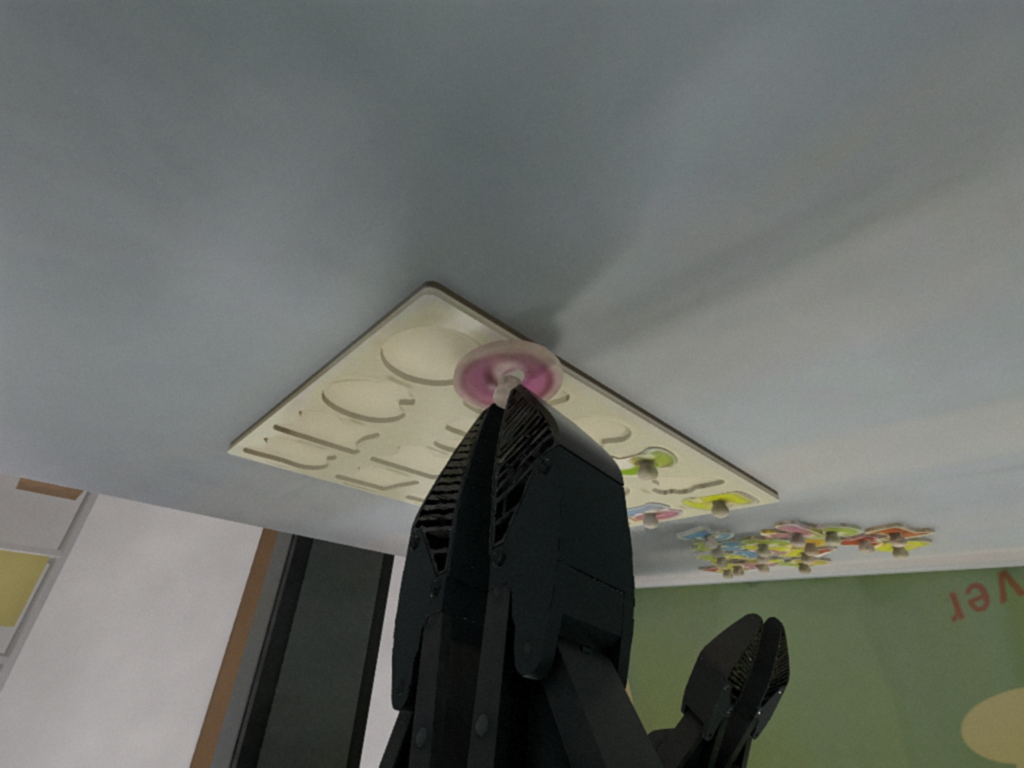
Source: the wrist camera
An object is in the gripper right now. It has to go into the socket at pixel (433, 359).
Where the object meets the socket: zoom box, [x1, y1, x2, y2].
[340, 100, 760, 520]
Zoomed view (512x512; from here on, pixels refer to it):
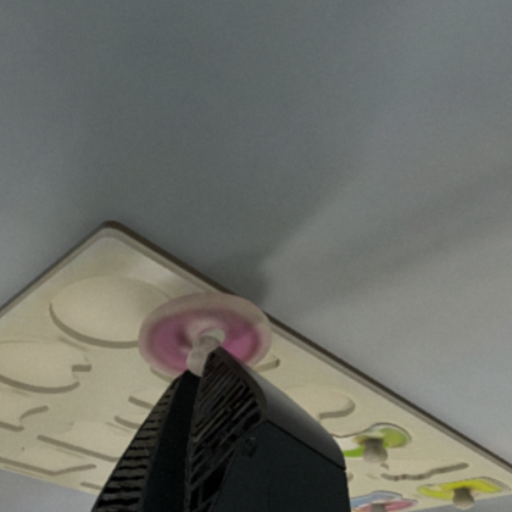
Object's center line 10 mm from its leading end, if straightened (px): (201, 364)
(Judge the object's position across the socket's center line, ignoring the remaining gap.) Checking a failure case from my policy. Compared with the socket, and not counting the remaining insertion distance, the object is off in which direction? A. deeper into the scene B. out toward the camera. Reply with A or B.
B
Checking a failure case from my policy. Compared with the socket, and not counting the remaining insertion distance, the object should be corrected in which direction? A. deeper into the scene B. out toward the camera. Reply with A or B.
A
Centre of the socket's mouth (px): (114, 315)
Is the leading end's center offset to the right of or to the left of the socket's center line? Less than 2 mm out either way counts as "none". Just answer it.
Right
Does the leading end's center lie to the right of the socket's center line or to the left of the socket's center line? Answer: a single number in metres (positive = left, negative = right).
-0.0290
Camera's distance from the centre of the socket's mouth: 19.3 cm
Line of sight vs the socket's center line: 58 deg
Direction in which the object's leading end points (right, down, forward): [0.06, -0.80, 0.60]
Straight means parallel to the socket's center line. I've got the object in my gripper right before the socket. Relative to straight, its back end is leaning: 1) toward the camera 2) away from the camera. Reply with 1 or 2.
1
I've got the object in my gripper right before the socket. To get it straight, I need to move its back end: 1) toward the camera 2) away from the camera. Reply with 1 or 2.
2
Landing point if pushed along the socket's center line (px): (204, 316)
